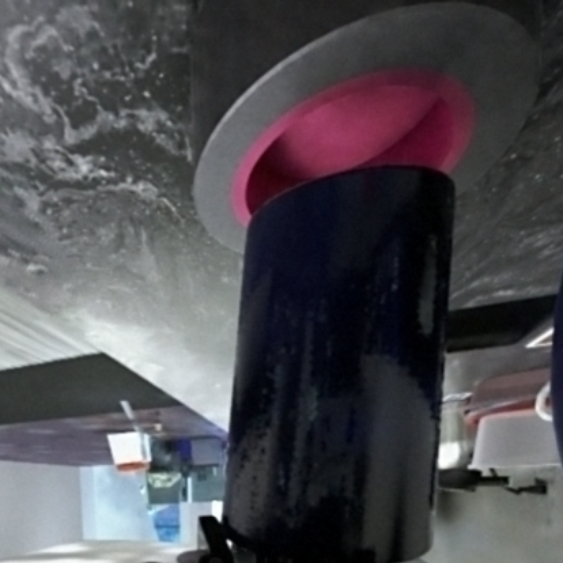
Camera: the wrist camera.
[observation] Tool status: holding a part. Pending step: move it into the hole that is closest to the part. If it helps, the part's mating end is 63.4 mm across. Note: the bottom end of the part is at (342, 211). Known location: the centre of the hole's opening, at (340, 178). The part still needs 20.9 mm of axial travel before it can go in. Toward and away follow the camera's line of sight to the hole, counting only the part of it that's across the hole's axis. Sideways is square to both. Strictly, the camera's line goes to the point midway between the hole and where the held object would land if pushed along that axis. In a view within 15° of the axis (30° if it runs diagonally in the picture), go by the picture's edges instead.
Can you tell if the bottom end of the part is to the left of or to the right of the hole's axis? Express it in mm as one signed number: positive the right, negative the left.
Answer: 0.6
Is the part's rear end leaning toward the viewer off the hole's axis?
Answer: No
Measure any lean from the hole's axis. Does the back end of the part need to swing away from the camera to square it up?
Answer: No
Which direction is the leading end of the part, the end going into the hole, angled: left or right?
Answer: right
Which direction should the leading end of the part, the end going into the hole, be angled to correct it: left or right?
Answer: left
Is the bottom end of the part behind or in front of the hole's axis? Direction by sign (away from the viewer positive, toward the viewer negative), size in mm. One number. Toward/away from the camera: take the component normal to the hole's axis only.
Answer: -16.6
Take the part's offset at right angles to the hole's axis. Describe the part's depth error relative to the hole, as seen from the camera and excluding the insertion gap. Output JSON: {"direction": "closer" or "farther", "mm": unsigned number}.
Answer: {"direction": "closer", "mm": 16.6}
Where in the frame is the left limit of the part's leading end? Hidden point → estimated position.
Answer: (248, 229)
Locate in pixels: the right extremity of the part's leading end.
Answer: (454, 190)
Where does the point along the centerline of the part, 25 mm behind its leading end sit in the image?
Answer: (335, 299)
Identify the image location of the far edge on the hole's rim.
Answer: (340, 230)
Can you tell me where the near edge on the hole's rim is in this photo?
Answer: (340, 97)
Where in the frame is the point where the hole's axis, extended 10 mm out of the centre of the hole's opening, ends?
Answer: (340, 208)
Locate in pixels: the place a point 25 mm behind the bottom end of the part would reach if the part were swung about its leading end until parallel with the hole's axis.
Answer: (342, 293)
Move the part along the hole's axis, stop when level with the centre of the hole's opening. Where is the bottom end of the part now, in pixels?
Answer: (342, 141)
